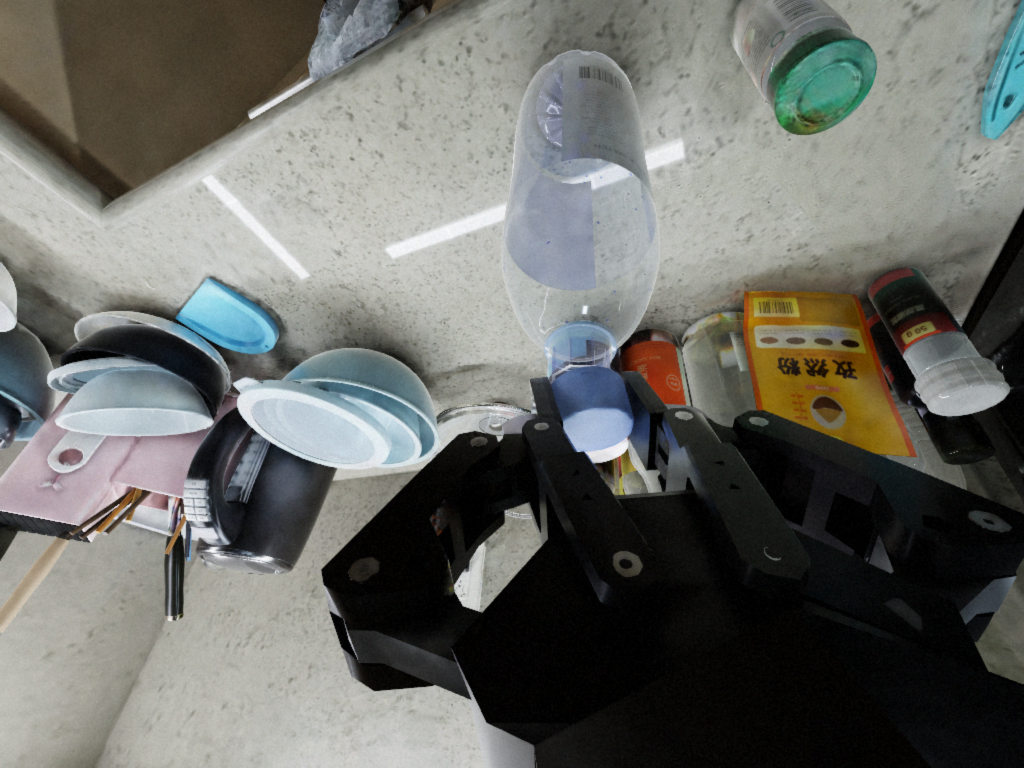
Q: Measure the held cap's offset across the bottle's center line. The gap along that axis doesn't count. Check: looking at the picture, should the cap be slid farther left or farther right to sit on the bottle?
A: Farther left
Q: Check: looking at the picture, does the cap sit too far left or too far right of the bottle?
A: Too far right
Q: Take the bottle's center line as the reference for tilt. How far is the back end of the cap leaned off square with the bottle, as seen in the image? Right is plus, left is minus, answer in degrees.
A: 8.4°
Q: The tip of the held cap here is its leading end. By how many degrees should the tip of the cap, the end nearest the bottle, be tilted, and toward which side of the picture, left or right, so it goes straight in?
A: 8.4° to the right
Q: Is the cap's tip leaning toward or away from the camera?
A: It's leaning away from the camera.
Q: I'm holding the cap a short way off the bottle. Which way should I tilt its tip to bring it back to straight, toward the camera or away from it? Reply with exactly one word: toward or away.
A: toward
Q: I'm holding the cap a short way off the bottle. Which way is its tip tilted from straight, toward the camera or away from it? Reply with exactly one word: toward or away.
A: away
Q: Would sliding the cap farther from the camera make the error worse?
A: No
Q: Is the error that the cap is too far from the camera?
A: No
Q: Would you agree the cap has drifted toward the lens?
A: Yes
